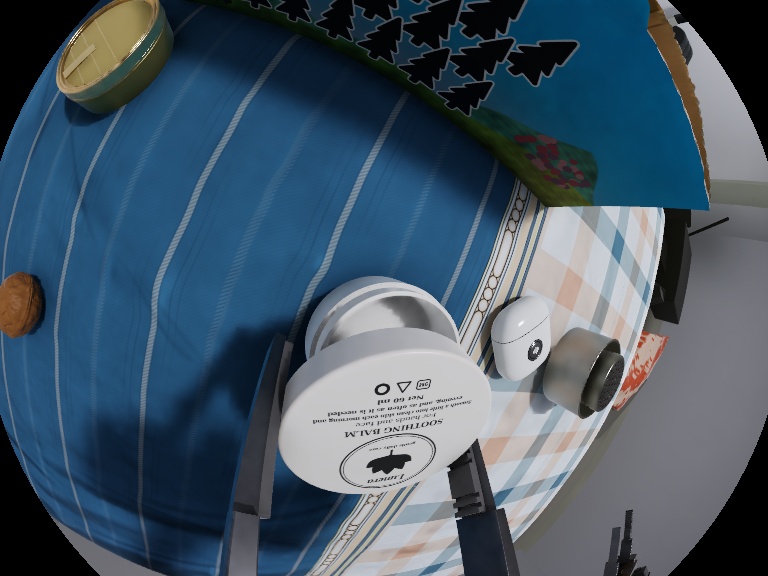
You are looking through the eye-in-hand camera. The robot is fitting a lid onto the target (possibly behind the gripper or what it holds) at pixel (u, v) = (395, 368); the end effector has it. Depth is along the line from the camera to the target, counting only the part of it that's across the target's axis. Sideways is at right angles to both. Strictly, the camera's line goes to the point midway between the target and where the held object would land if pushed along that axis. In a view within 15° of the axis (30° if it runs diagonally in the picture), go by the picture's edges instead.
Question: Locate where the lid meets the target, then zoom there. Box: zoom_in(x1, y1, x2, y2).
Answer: zoom_in(150, 170, 540, 560)
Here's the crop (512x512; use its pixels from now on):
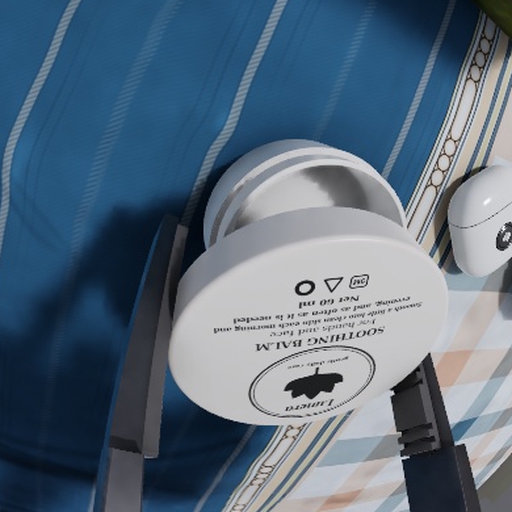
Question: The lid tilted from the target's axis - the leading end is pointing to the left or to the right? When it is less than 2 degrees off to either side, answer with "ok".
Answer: Right
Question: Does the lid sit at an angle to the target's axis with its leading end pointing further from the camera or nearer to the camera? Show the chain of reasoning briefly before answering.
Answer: Leading end at (306, 322)
10 mm back along its center line: (317, 351)
If it were straight, that would be at (321, 345)
The difference has a component of 3.5 px further from the camera
At about 2.93 px/mm, that's 3.5 / 2.93 = 1.2 mm
Its tail end leans asin(1.2 / 10) = 7° that way, so its leading end points nearer to the camera
Answer: Nearer
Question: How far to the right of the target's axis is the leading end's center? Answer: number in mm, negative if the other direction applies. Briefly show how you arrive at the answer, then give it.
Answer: Leading end at (306, 322), target at (322, 260)
Gap along the axis ≈ 22.1 mm
Pushed straight on, it lands at (282, 283)
Its miss has a component of 45.7 px to the left
Scale that way ≈ 3.21 px/mm
Offset = 45.7 / 3.21 = 14.2 mm
Answer: -14.2
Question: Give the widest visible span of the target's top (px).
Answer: 202
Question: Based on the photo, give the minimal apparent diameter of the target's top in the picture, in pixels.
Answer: 168
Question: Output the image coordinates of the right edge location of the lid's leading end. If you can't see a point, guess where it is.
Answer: (423, 254)
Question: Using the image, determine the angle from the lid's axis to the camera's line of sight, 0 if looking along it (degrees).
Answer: 49
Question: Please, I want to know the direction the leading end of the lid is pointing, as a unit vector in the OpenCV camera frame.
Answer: [-0.25, -0.35, 0.90]
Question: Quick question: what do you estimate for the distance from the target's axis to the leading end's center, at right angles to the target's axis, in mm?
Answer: 14.3
